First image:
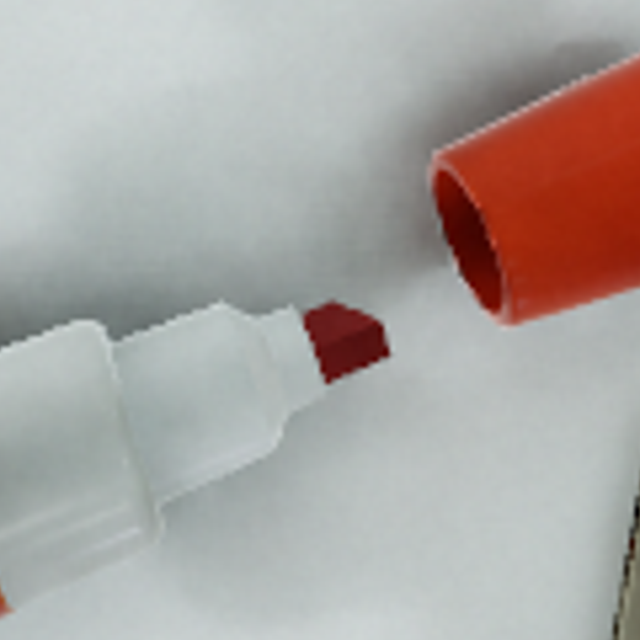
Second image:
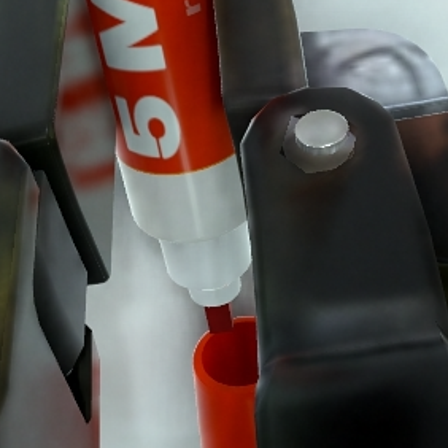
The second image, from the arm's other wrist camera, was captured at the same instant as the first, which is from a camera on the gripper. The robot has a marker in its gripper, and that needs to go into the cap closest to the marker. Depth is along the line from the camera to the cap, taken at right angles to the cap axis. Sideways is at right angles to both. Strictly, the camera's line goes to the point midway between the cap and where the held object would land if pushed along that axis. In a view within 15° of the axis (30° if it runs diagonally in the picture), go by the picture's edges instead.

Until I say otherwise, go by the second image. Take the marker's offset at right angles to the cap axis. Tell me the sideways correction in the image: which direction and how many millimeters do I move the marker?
Right, 2.2 mm
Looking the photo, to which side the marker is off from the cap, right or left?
Left
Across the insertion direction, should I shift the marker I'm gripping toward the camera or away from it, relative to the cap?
I should shift it away from the camera.
